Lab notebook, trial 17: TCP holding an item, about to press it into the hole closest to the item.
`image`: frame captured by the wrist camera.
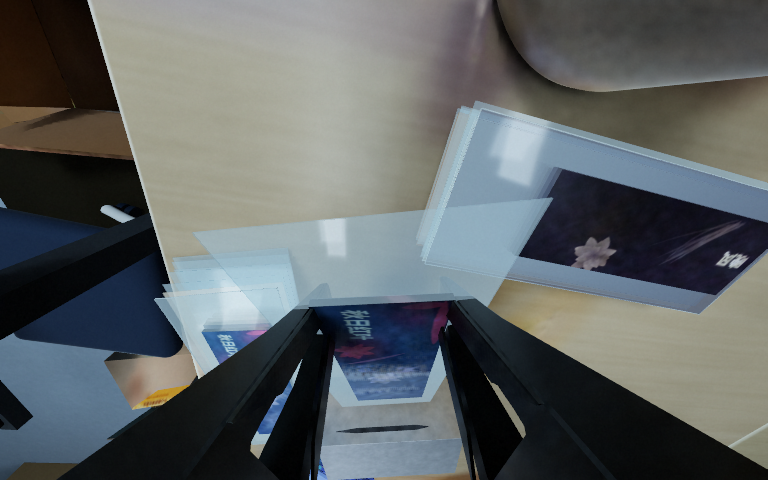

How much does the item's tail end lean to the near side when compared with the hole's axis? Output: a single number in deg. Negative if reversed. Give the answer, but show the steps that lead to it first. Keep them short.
If it were straight, the item would be seen about 27° from end-on
It's seen about 9° from end-on
Its tail end leans 27 - 9 = 18° to the near side, so its leading end points to the far side
Final answer: +18
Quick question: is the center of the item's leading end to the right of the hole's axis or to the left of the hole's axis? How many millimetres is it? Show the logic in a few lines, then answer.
Leading end at (386,404), hole at (382,429)
Gap along the axis ≈ 11.3 mm
Pushed straight in, it lands at (386,411)
Its miss has a component of 5.2 px right
Scale that way ≈ 1.19 px/mm
Offset = 5.2 / 1.19 = 4.4 mm
Final answer: 4.4 mm right
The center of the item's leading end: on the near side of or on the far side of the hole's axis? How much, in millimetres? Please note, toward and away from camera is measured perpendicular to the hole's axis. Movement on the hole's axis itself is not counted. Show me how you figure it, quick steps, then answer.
Leading end at (386,404), hole at (382,429)
Gap along the axis ≈ 11.3 mm
Pushed straight in, it lands at (386,411)
Its miss has a component of 17.2 px to the far side
Scale that way ≈ 1.37 px/mm
Offset = 17.2 / 1.37 = 12.6 mm
Final answer: 12.6 mm to the far side
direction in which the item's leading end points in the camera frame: [0.02, 0.71, 0.70]
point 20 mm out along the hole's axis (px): (381,415)
